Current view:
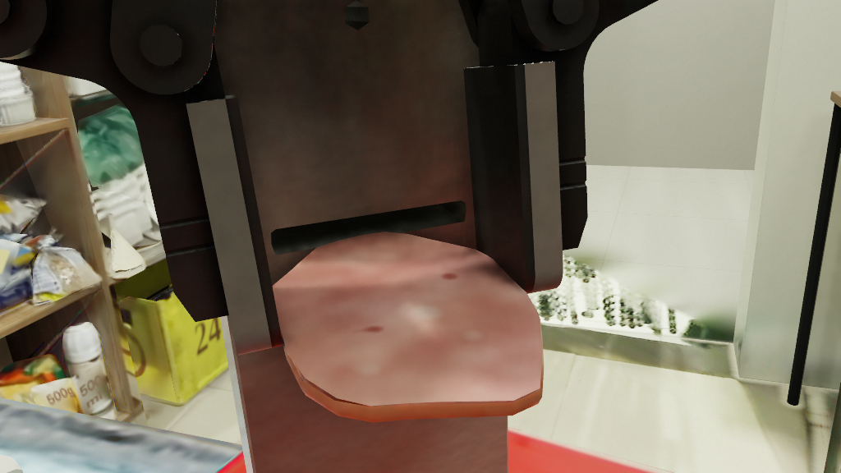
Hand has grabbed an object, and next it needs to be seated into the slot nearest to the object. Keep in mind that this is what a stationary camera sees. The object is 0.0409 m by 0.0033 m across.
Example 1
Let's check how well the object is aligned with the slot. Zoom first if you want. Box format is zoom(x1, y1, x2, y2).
zoom(100, 33, 540, 473)
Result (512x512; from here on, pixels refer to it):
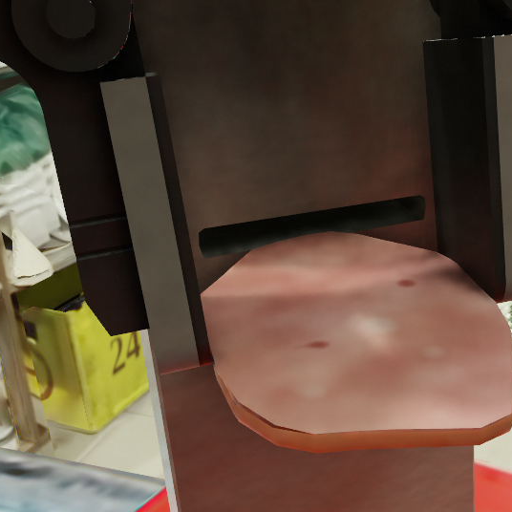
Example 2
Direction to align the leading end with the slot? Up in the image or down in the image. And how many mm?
2.3 mm up
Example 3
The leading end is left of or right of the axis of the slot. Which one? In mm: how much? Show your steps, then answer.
Leading end at (288, 243), slot at (317, 224)
Gap along the axis ≈ 2.1 mm
Pushed straight in, it lands at (285, 240)
Its miss has a component of 32.9 px left
Scale that way ≈ 5.38 px/mm
Offset = 32.9 / 5.38 = 6.1 mm
Answer: 6.1 mm left
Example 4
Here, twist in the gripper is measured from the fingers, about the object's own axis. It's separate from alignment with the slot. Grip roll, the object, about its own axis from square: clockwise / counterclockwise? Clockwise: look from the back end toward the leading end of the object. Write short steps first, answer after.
Across its leading end, its midline runs from (246, 253) to (329, 234)
Square in the fingers, that would run from (246, 252) to (329, 235)
So it's rolled about 2° counterclockwise
Answer: Counterclockwise
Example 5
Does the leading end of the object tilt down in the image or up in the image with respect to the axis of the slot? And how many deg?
1° up
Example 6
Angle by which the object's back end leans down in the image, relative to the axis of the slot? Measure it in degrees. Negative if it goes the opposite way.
1
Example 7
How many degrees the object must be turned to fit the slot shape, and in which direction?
3° clockwise
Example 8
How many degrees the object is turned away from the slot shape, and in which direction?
3° counterclockwise
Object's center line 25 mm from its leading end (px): (332, 299)
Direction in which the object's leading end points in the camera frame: [-0.36, -0.32, 0.88]
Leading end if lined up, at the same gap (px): (321, 227)
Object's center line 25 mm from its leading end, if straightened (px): (333, 296)
